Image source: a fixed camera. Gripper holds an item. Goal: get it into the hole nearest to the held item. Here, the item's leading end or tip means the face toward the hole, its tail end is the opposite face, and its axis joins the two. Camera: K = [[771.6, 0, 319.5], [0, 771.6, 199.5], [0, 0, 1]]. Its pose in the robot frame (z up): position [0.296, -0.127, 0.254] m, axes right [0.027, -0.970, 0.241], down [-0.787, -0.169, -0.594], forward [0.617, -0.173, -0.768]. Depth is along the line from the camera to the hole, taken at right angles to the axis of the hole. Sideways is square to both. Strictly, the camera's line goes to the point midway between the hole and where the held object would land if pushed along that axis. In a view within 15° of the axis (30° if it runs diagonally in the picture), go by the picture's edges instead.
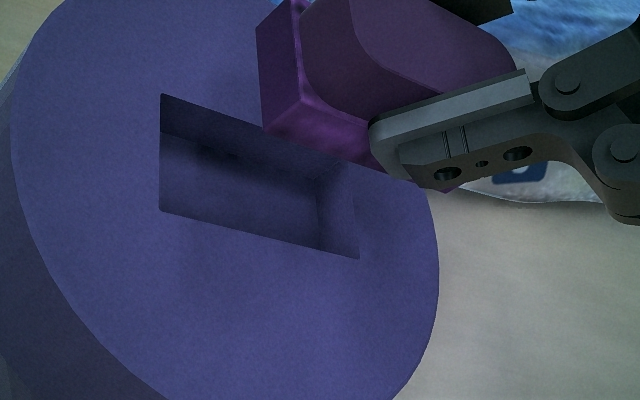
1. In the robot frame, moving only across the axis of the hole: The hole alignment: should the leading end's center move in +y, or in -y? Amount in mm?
4 mm +y
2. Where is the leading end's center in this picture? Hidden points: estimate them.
(355, 115)
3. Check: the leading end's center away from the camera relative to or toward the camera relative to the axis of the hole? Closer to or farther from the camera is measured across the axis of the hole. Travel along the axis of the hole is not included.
away
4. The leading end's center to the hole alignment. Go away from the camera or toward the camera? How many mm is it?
6 mm toward
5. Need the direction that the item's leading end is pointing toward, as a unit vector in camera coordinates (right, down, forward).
[-0.63, 0.41, 0.66]
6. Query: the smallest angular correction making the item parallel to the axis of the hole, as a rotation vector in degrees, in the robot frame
[0, 0, 0]
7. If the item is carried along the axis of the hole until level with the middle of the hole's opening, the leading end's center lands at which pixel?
(278, 171)
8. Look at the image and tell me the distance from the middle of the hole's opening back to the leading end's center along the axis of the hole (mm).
34
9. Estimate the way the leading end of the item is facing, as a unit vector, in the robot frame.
[0.06, 0.43, -0.90]
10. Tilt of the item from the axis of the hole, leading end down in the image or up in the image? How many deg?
0°
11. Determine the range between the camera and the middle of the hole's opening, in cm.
22.0 cm
